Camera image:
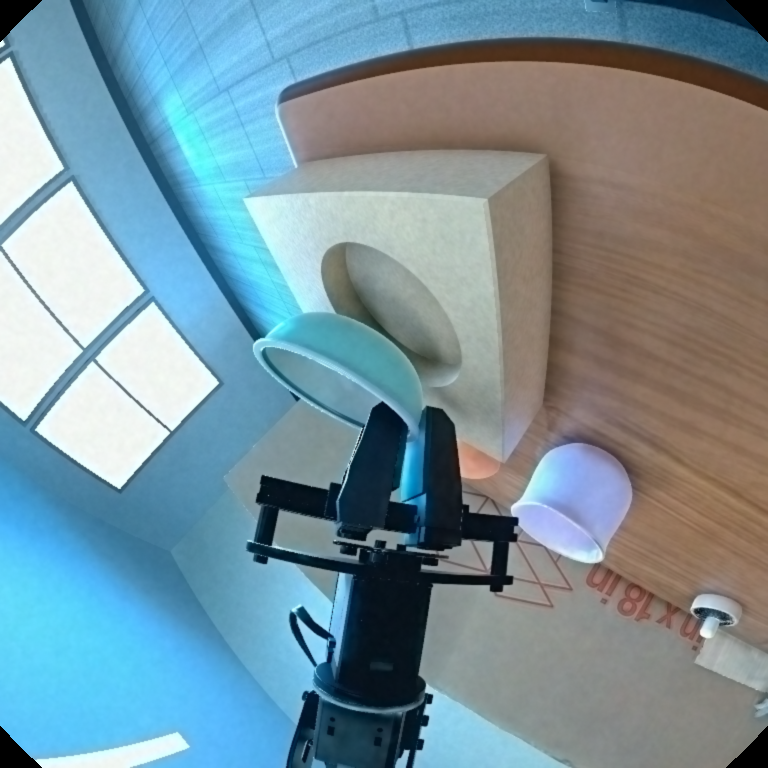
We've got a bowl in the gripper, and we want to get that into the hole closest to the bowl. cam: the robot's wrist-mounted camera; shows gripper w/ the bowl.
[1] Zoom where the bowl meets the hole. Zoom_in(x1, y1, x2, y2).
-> zoom_in(250, 190, 530, 470)
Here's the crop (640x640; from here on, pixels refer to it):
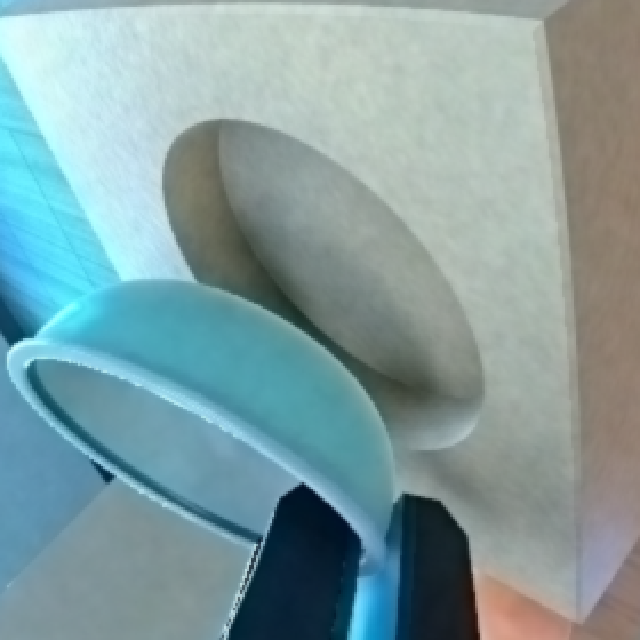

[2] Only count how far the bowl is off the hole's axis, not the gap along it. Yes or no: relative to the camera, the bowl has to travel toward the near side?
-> Yes

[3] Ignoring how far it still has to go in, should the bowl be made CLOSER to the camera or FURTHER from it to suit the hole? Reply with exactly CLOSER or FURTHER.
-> CLOSER

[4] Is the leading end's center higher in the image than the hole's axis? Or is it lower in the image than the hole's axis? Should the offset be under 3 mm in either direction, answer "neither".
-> neither

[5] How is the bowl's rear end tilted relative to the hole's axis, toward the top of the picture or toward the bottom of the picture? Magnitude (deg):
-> Down, 15 degrees

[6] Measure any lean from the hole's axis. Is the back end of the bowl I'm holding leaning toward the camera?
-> Yes.

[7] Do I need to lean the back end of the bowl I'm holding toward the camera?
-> No.

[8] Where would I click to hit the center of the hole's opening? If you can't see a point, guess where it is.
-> (308, 299)

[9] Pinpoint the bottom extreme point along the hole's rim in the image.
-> (447, 447)

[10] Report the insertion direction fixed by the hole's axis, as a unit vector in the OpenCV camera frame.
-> [0.64, -0.68, 0.34]

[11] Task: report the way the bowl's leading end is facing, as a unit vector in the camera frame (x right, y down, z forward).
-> [0.44, -0.84, 0.33]

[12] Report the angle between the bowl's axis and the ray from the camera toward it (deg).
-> 68 degrees

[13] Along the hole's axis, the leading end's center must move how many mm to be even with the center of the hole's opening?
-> 9 mm

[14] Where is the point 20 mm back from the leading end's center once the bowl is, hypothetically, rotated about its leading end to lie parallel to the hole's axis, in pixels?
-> (174, 437)

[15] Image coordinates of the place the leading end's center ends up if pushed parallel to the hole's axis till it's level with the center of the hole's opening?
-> (286, 329)
